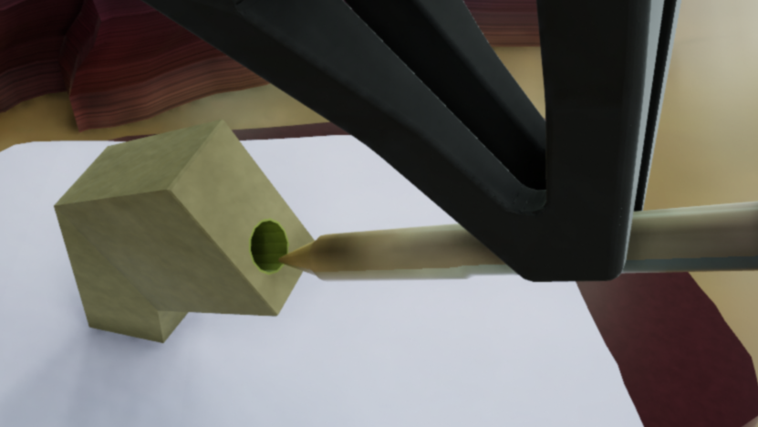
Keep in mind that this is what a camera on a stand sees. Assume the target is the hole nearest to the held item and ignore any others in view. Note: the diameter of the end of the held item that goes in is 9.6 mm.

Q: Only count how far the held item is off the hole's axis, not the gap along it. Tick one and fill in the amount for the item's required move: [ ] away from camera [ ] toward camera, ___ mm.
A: Toward camera, 2 mm
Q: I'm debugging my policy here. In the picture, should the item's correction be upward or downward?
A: Upward
